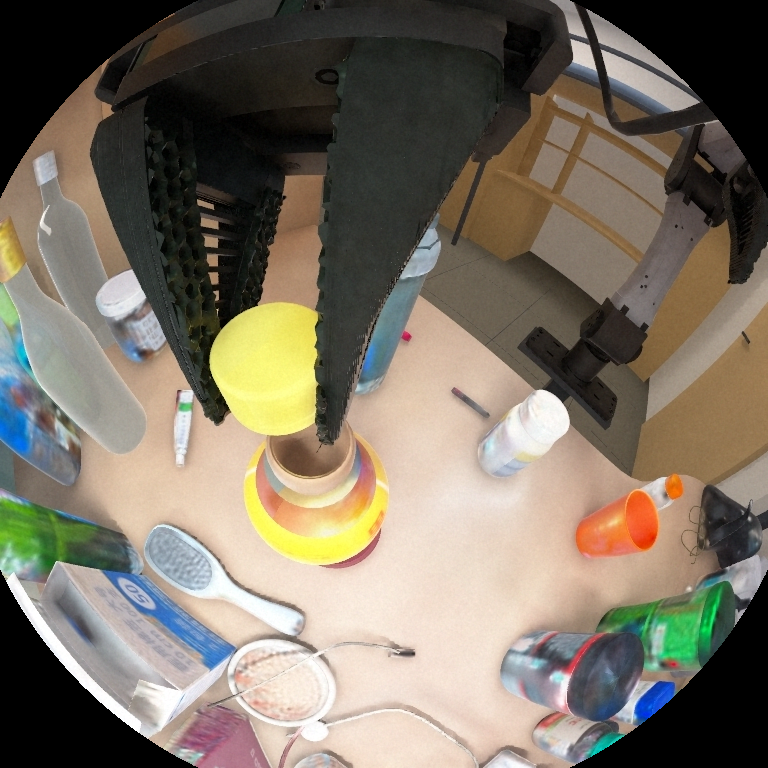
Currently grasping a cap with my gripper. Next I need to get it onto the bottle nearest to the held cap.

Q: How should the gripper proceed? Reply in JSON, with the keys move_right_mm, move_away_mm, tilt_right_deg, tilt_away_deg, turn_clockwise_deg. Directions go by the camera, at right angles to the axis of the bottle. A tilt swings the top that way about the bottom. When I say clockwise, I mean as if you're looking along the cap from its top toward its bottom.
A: {"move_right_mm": 5.7, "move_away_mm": -12.2, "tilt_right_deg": 4, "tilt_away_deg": 0, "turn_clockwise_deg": 0}
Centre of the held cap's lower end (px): (280, 384)
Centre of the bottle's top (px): (309, 439)
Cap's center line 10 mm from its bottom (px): (273, 360)
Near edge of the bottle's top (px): (318, 481)
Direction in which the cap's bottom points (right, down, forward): [-0.11, 0.56, 0.82]
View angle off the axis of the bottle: 25 degrees
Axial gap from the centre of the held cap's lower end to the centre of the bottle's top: 11.5 mm
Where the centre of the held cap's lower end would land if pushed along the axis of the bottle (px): (285, 406)
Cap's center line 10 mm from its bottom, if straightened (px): (276, 360)
